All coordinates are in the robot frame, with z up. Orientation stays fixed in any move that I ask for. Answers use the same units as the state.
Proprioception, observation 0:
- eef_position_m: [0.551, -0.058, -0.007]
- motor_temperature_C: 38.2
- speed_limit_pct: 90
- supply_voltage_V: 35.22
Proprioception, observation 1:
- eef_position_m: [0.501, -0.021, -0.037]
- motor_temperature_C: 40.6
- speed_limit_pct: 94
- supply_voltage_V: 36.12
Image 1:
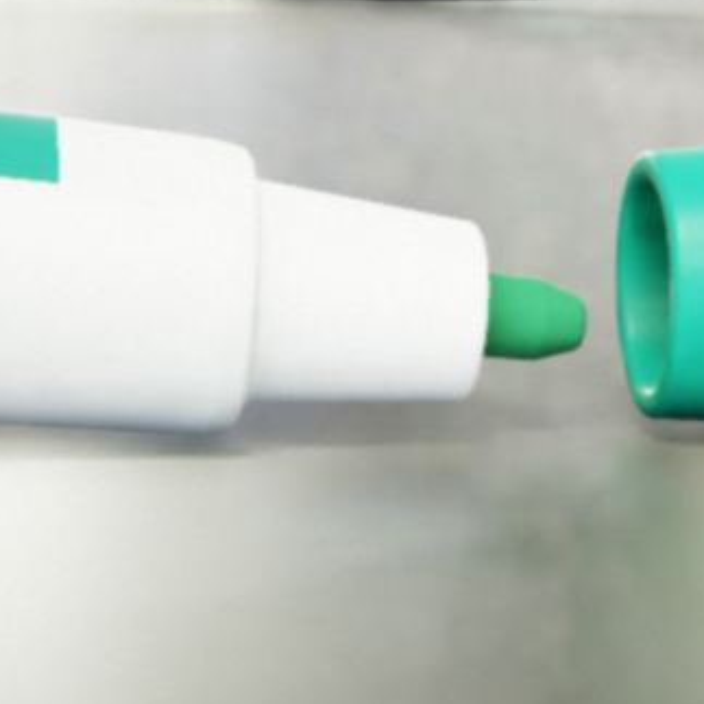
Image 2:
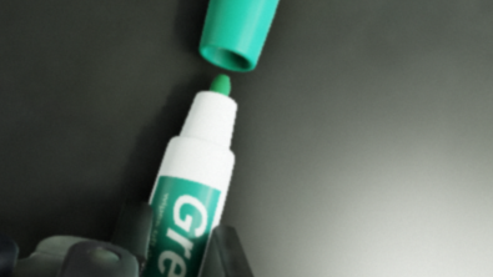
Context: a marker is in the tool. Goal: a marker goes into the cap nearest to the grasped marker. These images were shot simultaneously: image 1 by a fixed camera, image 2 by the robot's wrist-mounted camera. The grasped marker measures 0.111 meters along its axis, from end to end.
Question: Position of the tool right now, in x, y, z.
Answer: [0.501, -0.021, -0.037]
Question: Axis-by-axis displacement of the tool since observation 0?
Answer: [-0.050, 0.037, -0.030]
